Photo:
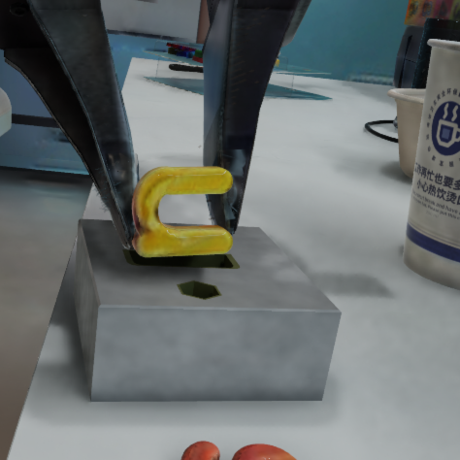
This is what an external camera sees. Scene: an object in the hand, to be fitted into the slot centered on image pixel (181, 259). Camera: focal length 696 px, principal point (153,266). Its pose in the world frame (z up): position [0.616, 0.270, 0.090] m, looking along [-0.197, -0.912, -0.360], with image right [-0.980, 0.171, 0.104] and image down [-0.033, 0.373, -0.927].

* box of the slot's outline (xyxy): [128, 250, 235, 268]

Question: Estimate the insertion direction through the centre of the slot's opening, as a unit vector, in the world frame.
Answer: [0.00, 0.00, -1.00]

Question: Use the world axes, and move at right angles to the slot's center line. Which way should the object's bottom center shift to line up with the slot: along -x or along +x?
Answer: -x
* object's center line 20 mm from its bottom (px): (182,172)

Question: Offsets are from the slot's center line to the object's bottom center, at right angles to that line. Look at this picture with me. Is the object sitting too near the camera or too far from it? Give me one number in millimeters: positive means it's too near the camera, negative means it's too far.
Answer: +15 mm

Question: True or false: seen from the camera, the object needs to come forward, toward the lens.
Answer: False

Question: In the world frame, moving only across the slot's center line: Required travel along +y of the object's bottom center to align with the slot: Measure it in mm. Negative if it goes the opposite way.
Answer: -14

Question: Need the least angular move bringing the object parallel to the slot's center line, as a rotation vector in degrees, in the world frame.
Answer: [-9, -5, 0]
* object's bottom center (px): (182,254)

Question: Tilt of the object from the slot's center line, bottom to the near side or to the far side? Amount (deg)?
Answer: near side, 7 deg

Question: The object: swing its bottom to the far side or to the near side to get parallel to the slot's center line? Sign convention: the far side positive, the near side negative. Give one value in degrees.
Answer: 7

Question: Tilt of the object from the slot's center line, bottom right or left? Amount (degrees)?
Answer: right, 7 deg

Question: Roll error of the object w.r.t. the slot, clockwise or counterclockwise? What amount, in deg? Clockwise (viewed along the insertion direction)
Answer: clockwise, 2 deg

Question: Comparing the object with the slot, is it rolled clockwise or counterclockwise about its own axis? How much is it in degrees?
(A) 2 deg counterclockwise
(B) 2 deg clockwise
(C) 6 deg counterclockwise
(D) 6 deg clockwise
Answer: B

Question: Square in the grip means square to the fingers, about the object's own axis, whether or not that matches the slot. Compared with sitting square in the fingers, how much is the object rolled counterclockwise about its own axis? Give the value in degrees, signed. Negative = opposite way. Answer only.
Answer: 0
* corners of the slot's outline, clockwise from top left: (128,250), (225,254), (235,268), (134,264)
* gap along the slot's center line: 7 mm
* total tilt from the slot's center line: 10 deg
